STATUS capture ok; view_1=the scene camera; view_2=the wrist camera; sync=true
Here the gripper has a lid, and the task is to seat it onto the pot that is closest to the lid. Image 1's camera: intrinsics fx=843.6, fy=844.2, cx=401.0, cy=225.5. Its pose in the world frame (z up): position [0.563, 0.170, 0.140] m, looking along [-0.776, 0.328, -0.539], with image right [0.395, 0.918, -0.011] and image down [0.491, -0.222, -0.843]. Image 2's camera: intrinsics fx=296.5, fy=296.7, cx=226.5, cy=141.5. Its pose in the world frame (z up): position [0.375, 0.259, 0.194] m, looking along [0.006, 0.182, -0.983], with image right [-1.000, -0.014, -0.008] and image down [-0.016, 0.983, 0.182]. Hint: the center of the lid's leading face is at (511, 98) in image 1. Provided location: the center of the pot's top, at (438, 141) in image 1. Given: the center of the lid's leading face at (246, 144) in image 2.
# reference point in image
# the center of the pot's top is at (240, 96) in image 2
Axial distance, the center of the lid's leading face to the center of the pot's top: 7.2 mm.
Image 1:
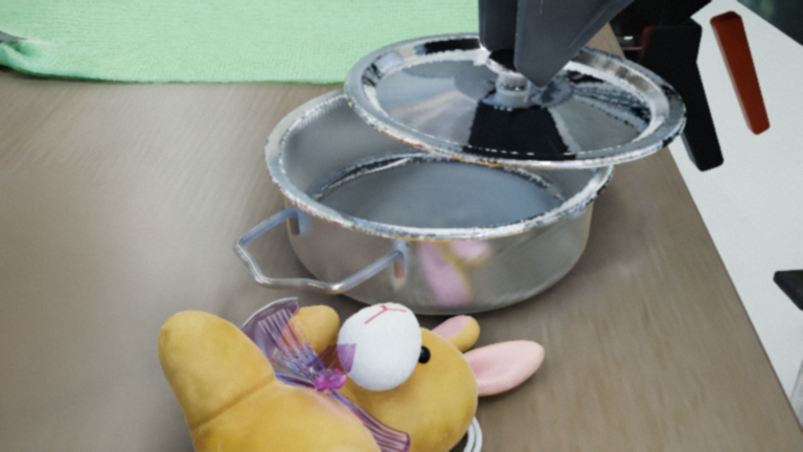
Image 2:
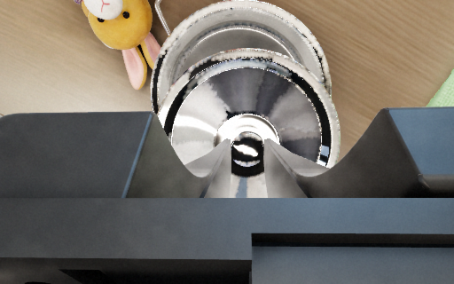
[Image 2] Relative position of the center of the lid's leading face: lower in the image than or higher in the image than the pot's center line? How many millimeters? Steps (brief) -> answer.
Leading end at (246, 144), pot at (240, 96)
Gap along the axis ≈ 7.2 mm
Pushed straight on, it lands at (245, 141)
Its miss has a component of 45.7 px down in the image
Scale that way ≈ 1.81 px/mm
Offset = 45.7 / 1.81 = 25.2 mm
Answer: lower, 25.2 mm

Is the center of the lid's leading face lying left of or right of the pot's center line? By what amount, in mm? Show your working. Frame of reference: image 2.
Leading end at (246, 144), pot at (240, 96)
Gap along the axis ≈ 7.2 mm
Pushed straight on, it lands at (245, 141)
Its miss has a component of 5.3 px right
Scale that way ≈ 1.81 px/mm
Offset = 5.3 / 1.81 = 2.9 mm
Answer: right, 2.9 mm

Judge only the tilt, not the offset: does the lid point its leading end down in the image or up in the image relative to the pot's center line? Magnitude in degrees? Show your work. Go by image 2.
Leading end at (246, 144)
10 mm back along its center line: (247, 149)
If it were straight, that would be at (247, 148)
The difference has a component of 1.2 px down in the image
At about 1.95 px/mm, that's 1.2 / 1.95 = 0.6 mm
Its rear end leans asin(0.6 / 10) = 3° that way, so its leading end points up in the image
Answer: up, 3°
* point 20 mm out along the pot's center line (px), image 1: (439, 75)
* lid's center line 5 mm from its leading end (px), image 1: (513, 82)
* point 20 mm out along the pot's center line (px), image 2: (242, 97)
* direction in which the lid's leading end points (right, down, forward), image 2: [0.01, -0.24, 0.97]
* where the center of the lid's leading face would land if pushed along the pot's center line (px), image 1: (510, 120)

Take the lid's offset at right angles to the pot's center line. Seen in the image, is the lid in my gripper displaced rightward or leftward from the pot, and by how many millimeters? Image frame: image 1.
Rightward, 20.6 mm
